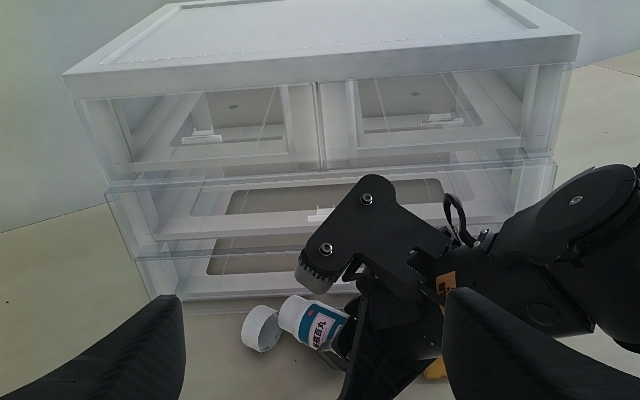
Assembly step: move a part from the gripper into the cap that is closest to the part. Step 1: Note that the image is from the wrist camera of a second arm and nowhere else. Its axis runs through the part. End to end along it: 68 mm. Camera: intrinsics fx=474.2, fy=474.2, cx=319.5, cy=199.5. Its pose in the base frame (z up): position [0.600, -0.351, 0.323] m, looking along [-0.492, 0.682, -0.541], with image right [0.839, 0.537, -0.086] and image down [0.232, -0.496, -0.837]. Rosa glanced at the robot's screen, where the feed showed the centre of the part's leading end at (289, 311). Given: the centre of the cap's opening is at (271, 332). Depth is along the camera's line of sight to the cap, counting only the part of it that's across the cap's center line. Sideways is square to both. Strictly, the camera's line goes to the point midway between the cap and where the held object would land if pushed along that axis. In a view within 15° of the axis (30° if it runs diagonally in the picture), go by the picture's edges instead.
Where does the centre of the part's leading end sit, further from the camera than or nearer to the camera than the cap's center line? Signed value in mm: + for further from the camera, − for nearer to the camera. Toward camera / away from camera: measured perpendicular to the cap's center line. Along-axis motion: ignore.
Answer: 10.0

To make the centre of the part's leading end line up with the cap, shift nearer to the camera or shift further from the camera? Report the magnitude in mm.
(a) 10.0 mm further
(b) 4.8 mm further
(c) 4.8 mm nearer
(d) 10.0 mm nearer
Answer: d

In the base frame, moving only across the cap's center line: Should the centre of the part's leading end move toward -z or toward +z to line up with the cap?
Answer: -z

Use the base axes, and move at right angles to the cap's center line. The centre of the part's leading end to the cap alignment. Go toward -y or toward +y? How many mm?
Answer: -y, 23.5 mm

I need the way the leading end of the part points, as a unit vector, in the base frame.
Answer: [-1.00, 0.04, 0.00]

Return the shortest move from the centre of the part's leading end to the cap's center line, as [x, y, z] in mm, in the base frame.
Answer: [0.0, -23.5, -3.9]

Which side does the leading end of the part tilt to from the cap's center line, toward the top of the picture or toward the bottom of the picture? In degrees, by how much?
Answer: Up, 2 degrees

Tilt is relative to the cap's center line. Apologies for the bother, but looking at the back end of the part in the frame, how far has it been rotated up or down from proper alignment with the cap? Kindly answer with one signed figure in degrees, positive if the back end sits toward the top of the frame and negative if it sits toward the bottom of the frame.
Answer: -2°

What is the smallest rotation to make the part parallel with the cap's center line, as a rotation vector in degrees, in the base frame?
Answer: [0, 0, 2]
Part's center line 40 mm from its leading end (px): (327, 329)
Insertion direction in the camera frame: [-0.84, -0.23, 0.49]
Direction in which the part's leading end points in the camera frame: [-0.82, -0.25, 0.52]
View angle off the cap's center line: 60 degrees
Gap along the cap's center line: 2.8 mm
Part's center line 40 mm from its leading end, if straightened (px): (328, 328)
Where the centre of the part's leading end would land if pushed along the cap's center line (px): (286, 310)
